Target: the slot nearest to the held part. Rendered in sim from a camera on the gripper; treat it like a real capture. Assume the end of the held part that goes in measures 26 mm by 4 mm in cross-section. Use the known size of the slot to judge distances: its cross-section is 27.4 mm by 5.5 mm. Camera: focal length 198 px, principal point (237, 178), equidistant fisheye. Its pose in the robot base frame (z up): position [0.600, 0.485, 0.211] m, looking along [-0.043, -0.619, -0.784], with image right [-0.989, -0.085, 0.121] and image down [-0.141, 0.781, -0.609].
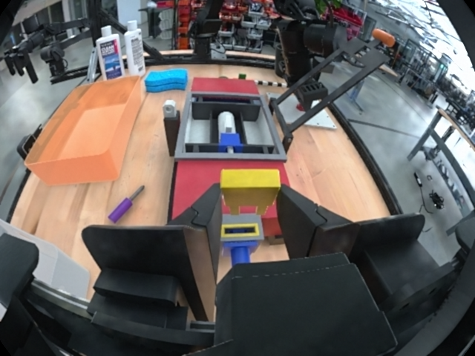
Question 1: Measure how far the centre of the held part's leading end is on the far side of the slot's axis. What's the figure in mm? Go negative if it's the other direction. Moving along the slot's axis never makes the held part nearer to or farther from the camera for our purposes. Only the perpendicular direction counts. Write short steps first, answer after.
Lower end at (247, 214), slot at (240, 230)
Gap along the axis ≈ 28.0 mm
Pushed straight in, it lands at (242, 228)
Its miss has a component of 2.5 px away from the camera
Scale that way ≈ 1.0 px/mm
Offset = 2.5 / 1.0 = 2.5 mm
=> 2.5

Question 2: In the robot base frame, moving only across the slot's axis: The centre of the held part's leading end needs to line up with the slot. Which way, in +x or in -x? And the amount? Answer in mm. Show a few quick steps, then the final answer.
Move right ≈ -1.5 mm, along [-0.97, 0.23, 0.00]
Move away from the camera ≈ -2.5 mm, along [-0.23, -0.97, 0.00]
x: -1.5 × -0.97 + -2.5 × -0.23 = 2.0 mm
=> +x, 2.0 mm

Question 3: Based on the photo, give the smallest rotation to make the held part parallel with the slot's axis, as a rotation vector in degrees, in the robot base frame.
[11, -7, 0]

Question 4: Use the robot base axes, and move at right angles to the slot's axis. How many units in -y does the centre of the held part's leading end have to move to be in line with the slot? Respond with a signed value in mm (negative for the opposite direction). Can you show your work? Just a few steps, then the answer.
Move right ≈ -1.5 mm, along [-0.97, 0.23, 0.00]
Move away from the camera ≈ -2.5 mm, along [-0.23, -0.97, 0.00]
y: -1.5 × 0.23 + -2.5 × -0.97 = 2.1 mm
=> -2.1

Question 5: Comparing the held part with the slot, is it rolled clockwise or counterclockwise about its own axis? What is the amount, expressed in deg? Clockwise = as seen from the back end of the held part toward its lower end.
Clockwise, 5 deg

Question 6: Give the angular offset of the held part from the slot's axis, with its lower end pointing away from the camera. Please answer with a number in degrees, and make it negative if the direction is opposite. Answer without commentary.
12

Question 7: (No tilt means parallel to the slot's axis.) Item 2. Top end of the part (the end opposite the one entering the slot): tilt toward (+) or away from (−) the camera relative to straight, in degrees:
12°

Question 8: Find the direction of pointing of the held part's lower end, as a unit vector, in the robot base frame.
[-0.13, -0.18, -0.97]

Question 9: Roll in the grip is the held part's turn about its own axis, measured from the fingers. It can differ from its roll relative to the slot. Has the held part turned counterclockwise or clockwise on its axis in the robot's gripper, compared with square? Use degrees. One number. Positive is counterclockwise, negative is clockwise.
-2

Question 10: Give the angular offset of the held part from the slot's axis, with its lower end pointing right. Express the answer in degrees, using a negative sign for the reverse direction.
5

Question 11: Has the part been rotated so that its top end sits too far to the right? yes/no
no
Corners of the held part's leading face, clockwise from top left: (231, 212), (263, 212), (263, 215), (231, 215)
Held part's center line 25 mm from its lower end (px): (248, 203)
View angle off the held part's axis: 17 deg
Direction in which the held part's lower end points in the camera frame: [0.02, 0.47, 0.88]
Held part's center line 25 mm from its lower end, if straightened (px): (253, 197)
